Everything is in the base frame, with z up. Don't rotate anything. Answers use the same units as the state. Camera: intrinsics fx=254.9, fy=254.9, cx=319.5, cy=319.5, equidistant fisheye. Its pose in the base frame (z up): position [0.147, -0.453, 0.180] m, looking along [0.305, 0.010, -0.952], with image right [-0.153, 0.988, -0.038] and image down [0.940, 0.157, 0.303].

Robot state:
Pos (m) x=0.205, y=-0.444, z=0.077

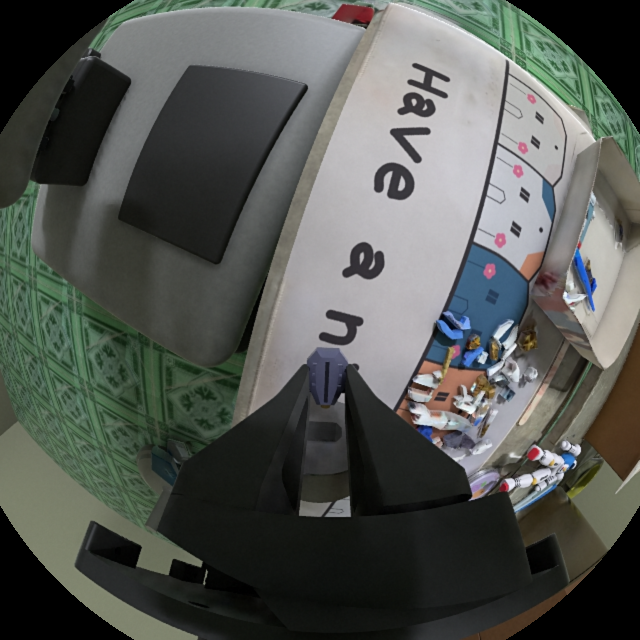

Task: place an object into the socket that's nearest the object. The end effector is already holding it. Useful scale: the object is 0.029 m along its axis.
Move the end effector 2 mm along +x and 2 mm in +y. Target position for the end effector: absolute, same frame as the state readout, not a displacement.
x=0.207, y=-0.442, z=0.077

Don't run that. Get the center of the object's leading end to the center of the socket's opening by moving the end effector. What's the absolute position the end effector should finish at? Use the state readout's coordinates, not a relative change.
x=0.224, y=-0.444, z=0.074
